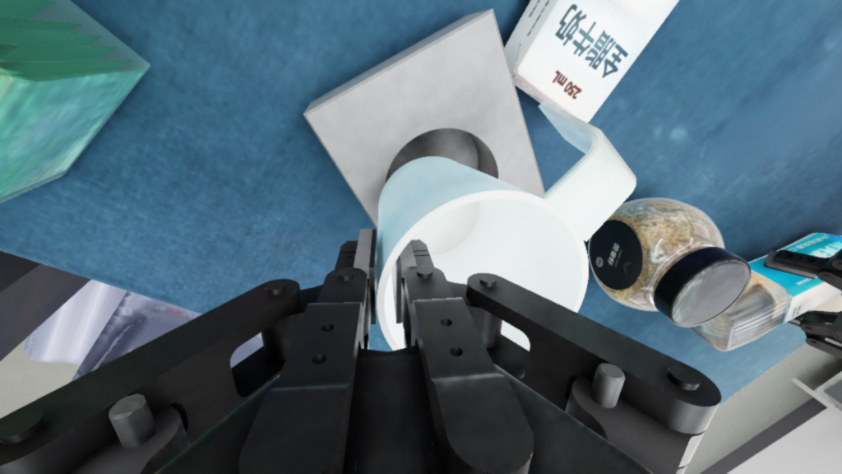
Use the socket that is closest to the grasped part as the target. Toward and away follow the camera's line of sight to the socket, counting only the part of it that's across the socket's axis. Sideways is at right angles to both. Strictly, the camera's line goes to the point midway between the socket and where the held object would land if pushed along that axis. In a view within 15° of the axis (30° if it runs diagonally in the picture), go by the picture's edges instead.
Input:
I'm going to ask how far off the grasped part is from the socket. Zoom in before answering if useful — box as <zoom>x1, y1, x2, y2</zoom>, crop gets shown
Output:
<zoom>260, 40, 570, 350</zoom>
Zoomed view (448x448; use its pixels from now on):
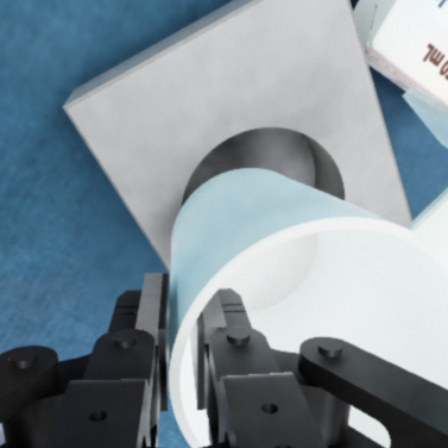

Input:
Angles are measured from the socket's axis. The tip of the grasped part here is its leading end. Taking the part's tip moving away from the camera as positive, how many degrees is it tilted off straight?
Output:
6°

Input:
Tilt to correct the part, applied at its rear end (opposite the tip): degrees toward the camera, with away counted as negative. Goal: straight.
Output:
-6°

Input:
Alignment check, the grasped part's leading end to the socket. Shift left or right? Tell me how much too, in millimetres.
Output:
13.5 mm right

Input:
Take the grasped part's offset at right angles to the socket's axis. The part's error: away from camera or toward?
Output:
Away from the camera.

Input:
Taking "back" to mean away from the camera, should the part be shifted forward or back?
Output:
forward
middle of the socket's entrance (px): [265, 214]
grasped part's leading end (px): [247, 244]
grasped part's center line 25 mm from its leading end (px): [259, 264]
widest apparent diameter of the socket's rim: 171 px
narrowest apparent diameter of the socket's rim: 153 px
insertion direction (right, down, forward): [-0.19, -0.48, 0.86]
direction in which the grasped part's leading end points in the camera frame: [-0.17, -0.38, 0.91]
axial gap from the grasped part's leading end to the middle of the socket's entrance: 6.3 mm
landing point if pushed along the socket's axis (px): [244, 239]
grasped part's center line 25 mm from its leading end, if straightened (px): [260, 271]
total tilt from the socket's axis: 6°
